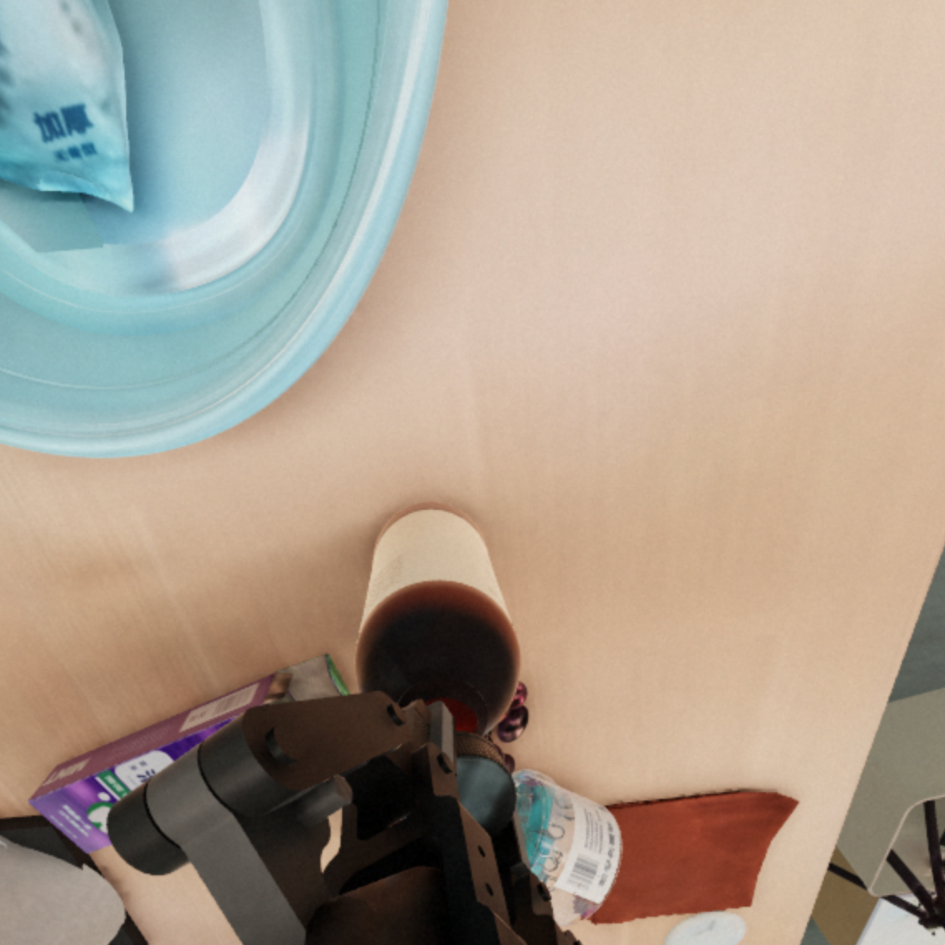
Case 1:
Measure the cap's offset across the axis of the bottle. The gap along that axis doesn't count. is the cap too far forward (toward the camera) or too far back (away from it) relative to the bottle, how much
too far back, 1.8 mm

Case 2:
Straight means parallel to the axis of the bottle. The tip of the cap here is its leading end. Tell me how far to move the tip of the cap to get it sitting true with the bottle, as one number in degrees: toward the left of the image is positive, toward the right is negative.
-7°

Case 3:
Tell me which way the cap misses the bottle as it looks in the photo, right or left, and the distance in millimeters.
Right, 2.9 millimeters

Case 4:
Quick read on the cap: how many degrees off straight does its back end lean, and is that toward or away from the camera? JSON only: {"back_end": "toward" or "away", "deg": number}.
{"back_end": "toward", "deg": 13}
